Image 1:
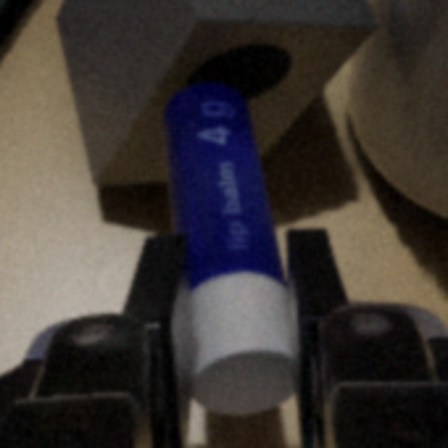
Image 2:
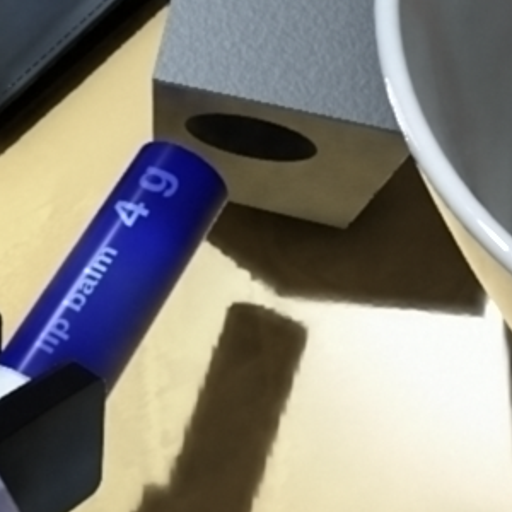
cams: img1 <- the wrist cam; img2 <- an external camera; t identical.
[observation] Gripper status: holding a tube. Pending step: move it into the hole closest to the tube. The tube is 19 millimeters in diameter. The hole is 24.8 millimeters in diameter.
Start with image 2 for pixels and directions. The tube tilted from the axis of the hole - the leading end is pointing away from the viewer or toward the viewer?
Away
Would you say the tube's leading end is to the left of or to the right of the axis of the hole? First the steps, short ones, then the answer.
Leading end at [183, 173], hole at [249, 138]
Gap along the axis ≈ 9.3 mm
Pushed straight in, it lands at [194, 129]
Its miss has a component of 56.3 px to the left
Scale that way ≈ 5.34 px/mm
Offset = 56.3 / 5.34 = 10.5 mm
Answer: Left
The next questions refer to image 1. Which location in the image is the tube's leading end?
[205, 115]
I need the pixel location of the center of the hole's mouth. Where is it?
[239, 76]
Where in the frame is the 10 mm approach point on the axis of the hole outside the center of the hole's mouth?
[251, 113]
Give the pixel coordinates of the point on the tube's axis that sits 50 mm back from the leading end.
[234, 299]
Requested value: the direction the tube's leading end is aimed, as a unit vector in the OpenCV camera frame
[-0.14, -0.65, 0.75]
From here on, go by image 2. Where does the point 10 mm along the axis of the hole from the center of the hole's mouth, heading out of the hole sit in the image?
[239, 188]
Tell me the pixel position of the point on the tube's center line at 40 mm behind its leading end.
[74, 343]
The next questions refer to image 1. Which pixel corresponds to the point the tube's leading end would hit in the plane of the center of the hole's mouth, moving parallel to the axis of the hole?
[194, 80]
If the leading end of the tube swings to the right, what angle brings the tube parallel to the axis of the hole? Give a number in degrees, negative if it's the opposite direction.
-4
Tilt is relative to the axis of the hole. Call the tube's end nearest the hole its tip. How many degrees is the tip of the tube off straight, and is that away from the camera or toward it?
23°, away from the camera
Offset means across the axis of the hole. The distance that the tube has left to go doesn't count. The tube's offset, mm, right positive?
-9.8 mm
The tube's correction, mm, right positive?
9.8 mm
